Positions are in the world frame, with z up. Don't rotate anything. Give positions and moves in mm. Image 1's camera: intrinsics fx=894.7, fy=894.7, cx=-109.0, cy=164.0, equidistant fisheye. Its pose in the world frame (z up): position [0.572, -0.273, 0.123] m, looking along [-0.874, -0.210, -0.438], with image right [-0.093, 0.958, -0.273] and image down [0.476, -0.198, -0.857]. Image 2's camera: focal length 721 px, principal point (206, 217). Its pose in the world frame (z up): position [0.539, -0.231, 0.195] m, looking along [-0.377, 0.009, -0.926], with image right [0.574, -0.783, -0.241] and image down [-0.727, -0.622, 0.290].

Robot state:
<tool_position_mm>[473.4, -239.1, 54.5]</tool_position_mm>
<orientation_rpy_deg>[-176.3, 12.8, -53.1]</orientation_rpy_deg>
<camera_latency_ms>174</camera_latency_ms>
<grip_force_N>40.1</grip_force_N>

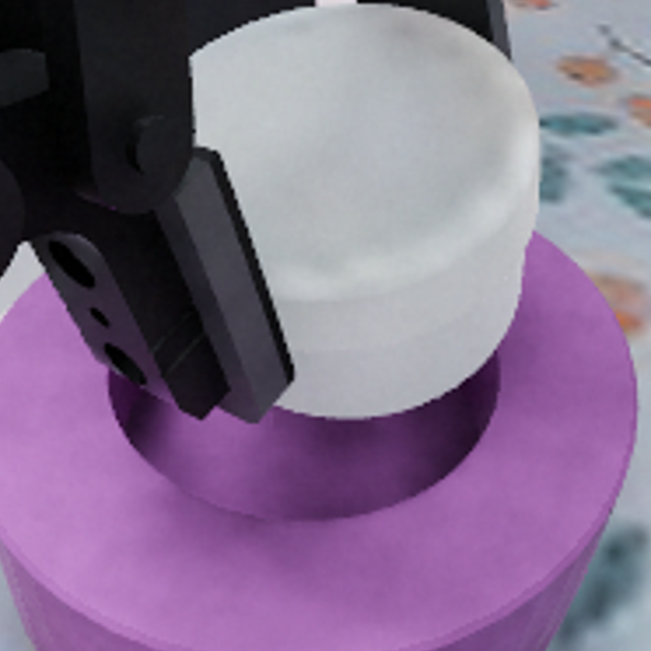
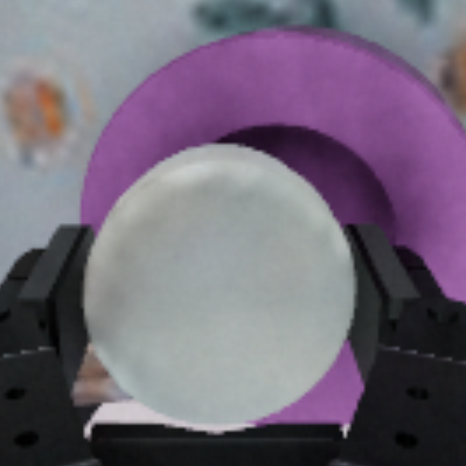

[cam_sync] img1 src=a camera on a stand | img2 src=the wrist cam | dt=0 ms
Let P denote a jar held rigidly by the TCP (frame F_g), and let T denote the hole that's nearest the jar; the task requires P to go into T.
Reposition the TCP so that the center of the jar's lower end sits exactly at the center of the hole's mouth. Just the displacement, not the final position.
[7.1, -10.0, -6.9]
